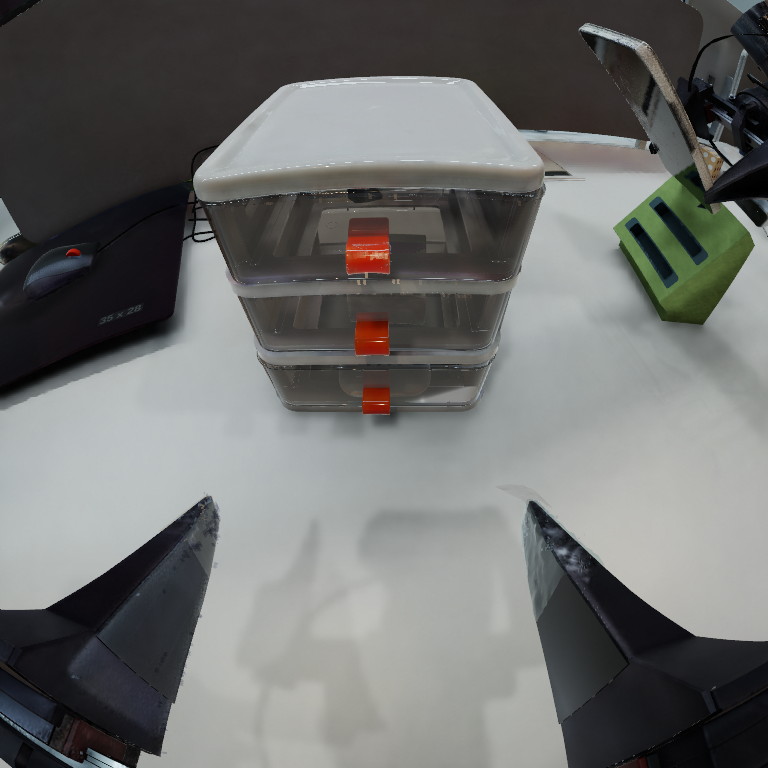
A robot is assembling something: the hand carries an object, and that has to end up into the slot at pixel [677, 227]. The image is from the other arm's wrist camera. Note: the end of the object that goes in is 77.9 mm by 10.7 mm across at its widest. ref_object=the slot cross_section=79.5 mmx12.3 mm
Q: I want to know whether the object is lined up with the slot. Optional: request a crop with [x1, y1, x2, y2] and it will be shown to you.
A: [408, 0, 768, 360]
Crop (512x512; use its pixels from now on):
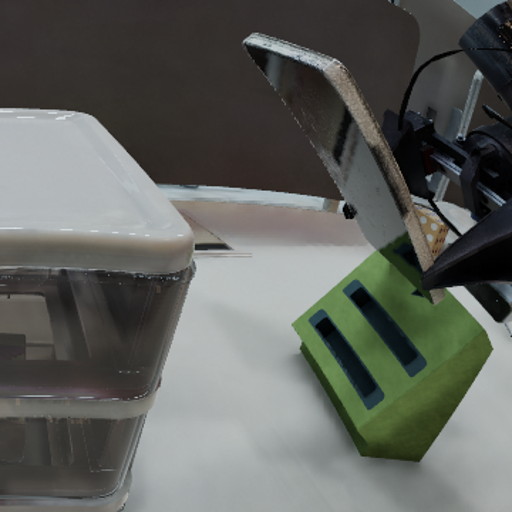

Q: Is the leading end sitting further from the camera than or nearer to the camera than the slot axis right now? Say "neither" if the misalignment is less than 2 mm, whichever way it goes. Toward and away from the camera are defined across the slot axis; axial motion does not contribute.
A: further

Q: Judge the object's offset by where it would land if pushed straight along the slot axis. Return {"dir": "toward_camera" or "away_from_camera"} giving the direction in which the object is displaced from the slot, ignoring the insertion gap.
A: {"dir": "away_from_camera"}

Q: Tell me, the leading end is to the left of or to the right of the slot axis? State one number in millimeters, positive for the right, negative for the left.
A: 35.0

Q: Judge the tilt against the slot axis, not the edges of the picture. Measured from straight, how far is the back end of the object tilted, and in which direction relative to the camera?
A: 6°, toward the camera

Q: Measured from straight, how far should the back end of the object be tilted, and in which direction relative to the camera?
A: 6°, away from the camera

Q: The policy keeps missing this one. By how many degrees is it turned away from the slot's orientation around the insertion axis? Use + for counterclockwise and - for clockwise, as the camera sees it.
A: 2°

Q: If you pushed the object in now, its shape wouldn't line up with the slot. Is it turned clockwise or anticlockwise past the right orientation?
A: It's turned anticlockwise past it.

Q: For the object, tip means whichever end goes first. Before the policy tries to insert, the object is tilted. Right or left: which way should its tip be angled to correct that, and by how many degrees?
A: Right, 8 degrees

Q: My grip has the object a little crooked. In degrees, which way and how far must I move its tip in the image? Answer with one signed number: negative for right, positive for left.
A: -8°

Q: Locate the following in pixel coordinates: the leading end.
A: (405, 268)

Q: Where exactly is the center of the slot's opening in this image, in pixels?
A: (382, 323)

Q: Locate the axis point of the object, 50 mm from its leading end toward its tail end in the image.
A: (381, 213)

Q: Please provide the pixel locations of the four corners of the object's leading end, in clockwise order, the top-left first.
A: (368, 243), (378, 235), (445, 298), (433, 307)

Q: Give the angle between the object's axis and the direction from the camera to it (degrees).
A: 42°

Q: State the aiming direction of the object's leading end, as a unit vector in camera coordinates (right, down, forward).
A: [0.79, 0.27, 0.55]

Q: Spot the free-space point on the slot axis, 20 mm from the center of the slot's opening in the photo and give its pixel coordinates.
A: (369, 305)

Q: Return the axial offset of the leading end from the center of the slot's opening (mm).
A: 21.8 mm

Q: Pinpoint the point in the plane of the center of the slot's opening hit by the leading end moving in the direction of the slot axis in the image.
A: (418, 289)
